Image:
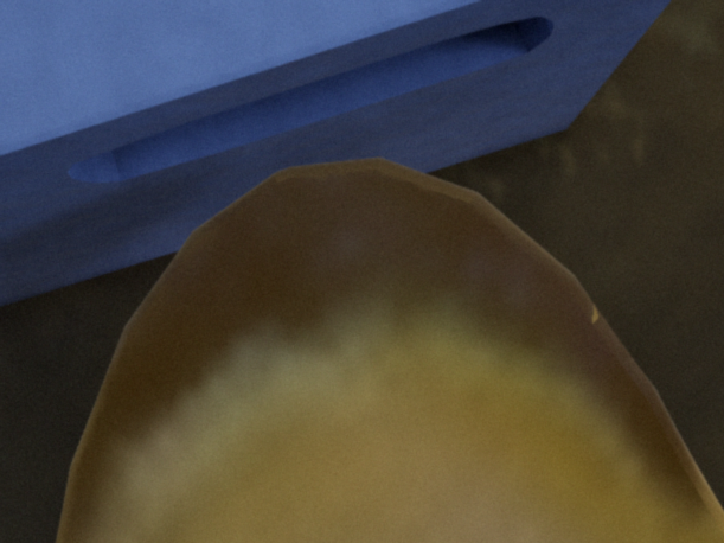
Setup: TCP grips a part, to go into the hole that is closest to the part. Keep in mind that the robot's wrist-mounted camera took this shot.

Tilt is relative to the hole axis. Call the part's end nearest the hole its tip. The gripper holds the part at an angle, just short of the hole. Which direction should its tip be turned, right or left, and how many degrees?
Left, 11 degrees

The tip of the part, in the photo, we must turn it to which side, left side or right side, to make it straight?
left

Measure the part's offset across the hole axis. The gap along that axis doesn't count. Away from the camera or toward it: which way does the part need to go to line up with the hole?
away

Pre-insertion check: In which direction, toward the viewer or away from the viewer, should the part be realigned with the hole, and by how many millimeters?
Away from the viewer, 3 mm
